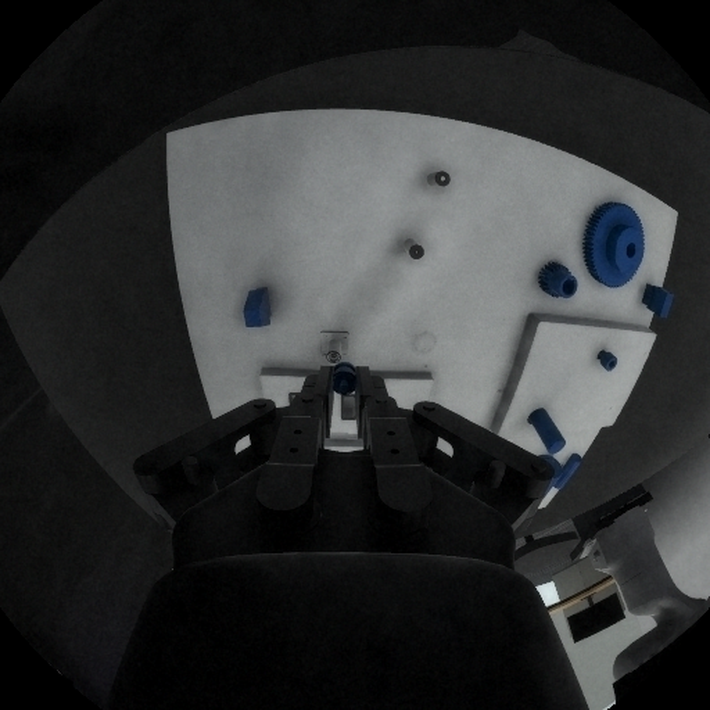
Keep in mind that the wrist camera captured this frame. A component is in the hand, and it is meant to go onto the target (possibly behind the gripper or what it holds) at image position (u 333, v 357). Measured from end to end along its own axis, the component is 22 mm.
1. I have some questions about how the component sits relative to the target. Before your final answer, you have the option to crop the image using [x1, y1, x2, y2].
[250, 300, 390, 440]
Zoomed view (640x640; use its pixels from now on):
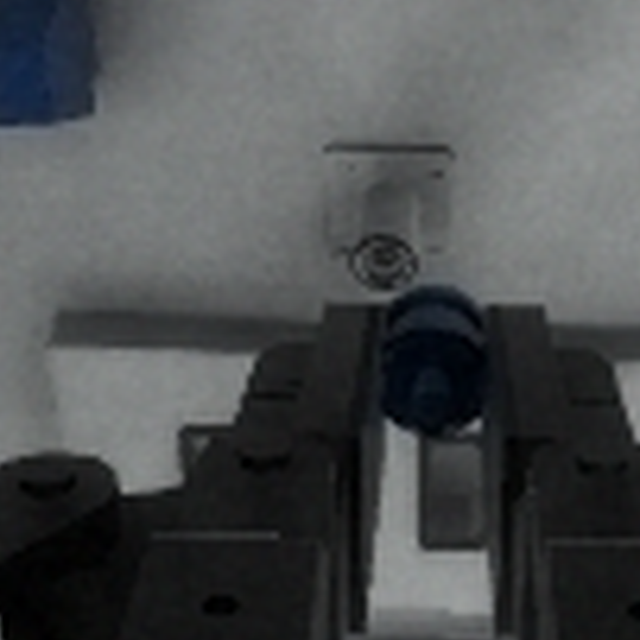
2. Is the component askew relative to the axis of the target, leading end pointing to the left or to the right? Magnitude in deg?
0 degrees
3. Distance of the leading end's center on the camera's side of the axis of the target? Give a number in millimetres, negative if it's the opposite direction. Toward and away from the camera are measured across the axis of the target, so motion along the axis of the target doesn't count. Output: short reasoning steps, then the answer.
Leading end at (432, 339), target at (383, 265)
Gap along the axis ≈ 11.5 mm
Pushed straight on, it lands at (434, 289)
Its miss has a component of 20.2 px further from the camera
Scale that way ≈ 6.63 px/mm
Offset = 20.2 / 6.63 = 3.0 mm
Final answer: -3.0
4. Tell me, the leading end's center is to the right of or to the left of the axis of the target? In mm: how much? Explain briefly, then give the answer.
Leading end at (432, 339), target at (383, 265)
Gap along the axis ≈ 11.5 mm
Pushed straight on, it lands at (434, 289)
Its miss has a component of 52.7 px to the right
Scale that way ≈ 7.76 px/mm
Offset = 52.7 / 7.76 = 6.8 mm
Final answer: right, 6.8 mm
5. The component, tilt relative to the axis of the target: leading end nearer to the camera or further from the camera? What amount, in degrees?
further, 15 degrees
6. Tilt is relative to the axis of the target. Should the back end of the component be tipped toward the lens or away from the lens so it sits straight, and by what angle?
Away from the lens, 15°
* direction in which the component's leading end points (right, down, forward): [-0.03, -0.27, 0.96]
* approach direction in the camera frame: [-0.01, -0.50, 0.86]
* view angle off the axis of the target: 31 degrees
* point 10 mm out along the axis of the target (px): (378, 307)
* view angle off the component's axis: 19 degrees
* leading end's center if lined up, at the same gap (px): (377, 314)
